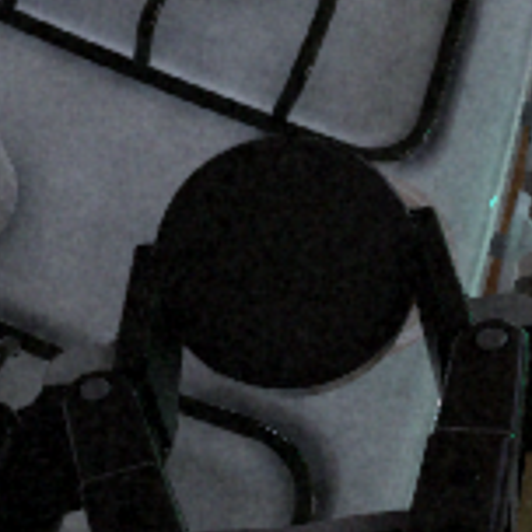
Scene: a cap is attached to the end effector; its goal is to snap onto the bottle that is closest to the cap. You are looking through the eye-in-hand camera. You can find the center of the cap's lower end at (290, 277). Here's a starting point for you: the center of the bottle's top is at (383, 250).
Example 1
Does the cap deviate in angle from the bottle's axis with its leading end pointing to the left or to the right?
Right

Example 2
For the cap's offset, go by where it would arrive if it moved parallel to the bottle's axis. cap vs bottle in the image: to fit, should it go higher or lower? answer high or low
high

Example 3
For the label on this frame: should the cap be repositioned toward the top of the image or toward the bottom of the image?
Top

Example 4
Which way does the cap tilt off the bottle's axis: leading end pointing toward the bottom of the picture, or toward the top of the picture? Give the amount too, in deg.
Down, 3°
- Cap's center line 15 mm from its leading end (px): (285, 260)
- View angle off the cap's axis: 13°

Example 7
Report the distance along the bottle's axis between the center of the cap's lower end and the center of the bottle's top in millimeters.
Hard to tell from this far: roughly 0 to 22 mm. A closer look would settle it.
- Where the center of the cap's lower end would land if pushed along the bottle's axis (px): (277, 289)
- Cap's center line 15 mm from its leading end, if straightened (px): (303, 265)
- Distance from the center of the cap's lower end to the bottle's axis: 26.2 mm
